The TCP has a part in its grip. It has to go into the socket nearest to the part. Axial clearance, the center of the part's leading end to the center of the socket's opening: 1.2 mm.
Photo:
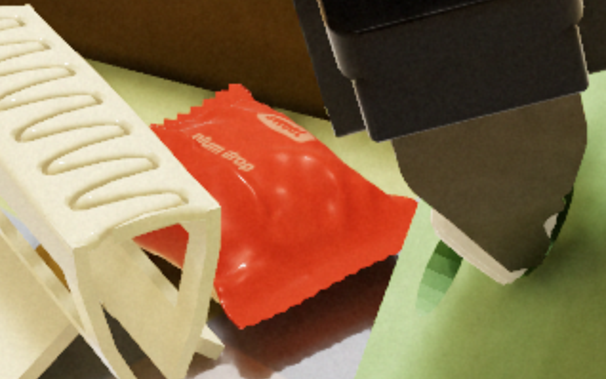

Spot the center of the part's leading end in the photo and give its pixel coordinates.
(527, 238)

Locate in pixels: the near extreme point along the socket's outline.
(560, 231)

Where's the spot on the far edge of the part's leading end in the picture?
(510, 229)

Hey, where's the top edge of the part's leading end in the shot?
(554, 192)

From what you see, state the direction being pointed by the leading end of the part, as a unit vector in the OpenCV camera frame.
[0.80, 0.49, 0.35]

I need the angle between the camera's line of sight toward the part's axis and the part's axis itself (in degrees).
69°

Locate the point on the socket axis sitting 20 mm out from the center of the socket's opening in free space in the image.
(423, 166)

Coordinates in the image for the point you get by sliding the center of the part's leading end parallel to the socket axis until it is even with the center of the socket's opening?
(534, 241)

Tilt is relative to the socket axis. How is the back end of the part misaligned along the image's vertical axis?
Tilted up

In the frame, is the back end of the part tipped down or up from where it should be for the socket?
up

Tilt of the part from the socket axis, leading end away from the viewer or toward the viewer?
Away
